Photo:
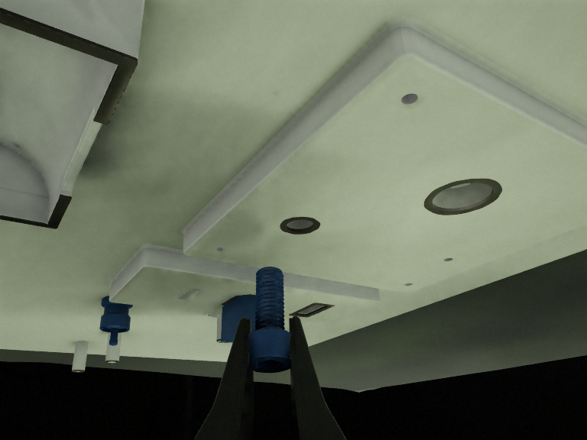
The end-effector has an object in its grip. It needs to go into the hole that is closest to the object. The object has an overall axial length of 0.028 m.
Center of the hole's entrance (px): (300, 225)
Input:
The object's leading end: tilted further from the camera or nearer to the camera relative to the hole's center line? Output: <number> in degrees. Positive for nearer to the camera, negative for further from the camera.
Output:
-10
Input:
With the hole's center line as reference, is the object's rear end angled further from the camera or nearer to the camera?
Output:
Nearer
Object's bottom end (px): (269, 273)
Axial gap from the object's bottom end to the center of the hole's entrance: 1.53 cm
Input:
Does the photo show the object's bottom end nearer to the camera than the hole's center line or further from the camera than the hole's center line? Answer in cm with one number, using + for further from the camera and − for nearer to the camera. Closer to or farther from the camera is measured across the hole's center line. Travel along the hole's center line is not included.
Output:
+0.05
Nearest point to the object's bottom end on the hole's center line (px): (302, 271)
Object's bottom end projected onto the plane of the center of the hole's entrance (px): (268, 228)
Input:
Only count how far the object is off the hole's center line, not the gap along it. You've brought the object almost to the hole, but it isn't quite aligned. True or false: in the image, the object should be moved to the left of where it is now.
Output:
False
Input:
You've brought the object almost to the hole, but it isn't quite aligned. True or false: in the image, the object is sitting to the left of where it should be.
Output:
True
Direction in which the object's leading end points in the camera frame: [-0.03, -0.80, 0.59]
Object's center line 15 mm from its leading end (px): (269, 319)
